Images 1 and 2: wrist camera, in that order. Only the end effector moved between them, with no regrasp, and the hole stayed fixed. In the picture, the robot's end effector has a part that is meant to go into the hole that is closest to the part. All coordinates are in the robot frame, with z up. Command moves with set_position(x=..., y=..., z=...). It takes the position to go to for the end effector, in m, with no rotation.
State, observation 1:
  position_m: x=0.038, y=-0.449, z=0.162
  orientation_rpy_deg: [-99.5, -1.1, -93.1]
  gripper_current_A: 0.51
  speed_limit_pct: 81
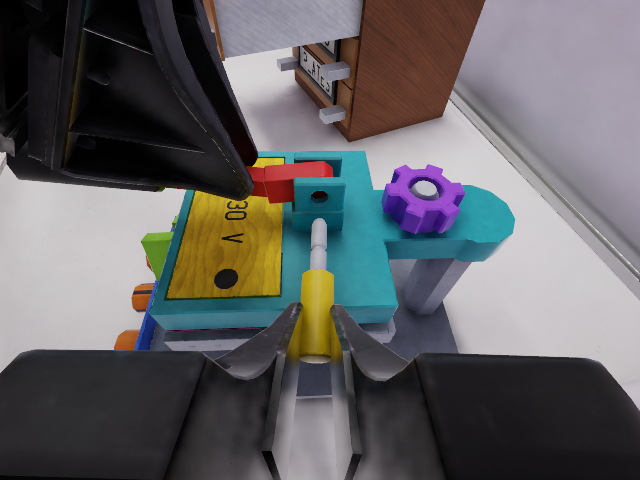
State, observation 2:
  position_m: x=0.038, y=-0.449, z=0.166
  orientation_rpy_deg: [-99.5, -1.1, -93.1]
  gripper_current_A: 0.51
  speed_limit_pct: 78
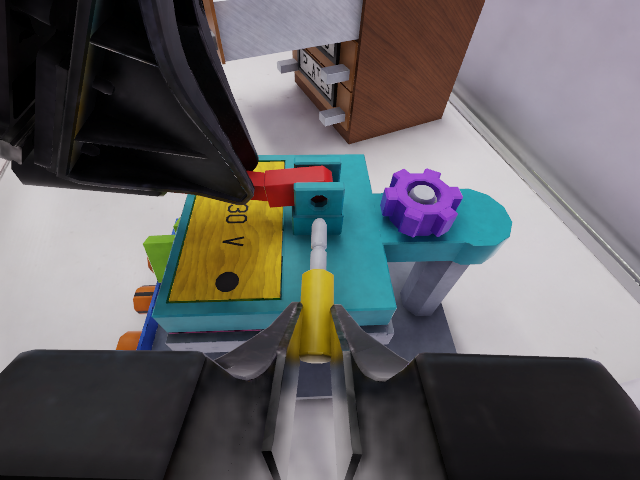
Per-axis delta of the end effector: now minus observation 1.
x=0.000, y=0.000, z=0.004
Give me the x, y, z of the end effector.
x=0.038, y=-0.449, z=0.166
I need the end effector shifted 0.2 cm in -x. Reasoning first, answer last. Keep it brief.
Now at x=0.038, y=-0.449, z=0.166
Move by x=-0.002, y=0.000, z=0.000
x: 0.038 - 0.002 = 0.036
y: -0.449 + 0.000 = -0.449
z: 0.166 + 0.000 = 0.166
So: set_position(x=0.036, y=-0.449, z=0.166)
